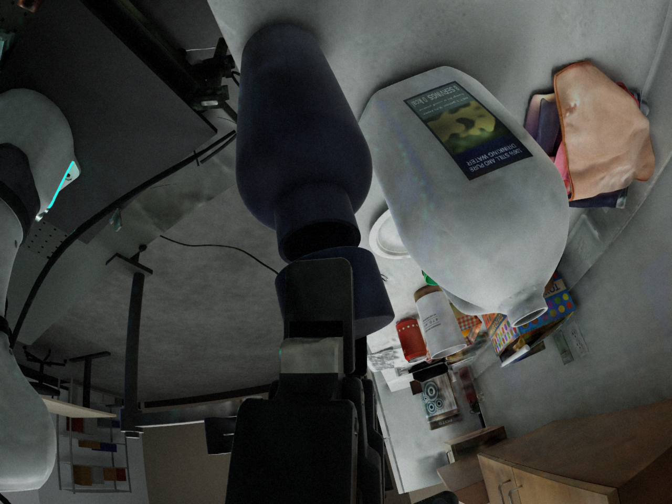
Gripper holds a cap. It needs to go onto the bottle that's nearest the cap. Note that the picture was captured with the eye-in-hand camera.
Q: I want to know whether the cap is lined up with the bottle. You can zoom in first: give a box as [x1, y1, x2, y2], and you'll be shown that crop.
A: [240, 180, 390, 330]
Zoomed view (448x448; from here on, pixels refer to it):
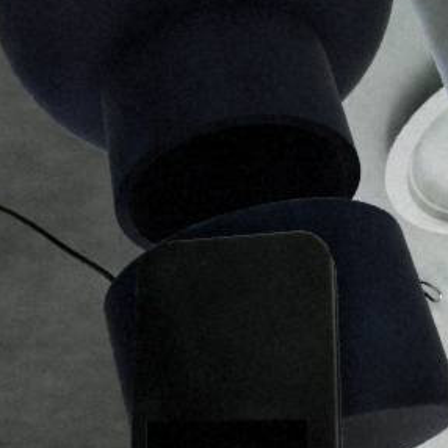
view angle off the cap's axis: 68 degrees
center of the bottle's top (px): [239, 196]
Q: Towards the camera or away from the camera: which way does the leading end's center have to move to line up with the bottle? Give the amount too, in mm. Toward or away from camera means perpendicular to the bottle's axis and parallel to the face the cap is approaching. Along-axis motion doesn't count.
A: 0.4 mm away
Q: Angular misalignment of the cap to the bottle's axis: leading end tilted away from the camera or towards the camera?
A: towards
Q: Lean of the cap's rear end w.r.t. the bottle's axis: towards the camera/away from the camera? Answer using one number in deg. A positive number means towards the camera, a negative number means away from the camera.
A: -8
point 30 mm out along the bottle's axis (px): [280, 382]
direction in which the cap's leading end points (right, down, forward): [-0.27, -0.87, 0.42]
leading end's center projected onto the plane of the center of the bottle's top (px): [236, 195]
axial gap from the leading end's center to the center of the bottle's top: 13.2 mm
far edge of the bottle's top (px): [253, 259]
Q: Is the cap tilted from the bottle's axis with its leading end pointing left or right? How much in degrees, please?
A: 3 degrees left
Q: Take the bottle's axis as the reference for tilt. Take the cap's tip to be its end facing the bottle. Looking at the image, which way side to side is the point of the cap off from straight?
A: Left
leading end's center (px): [253, 272]
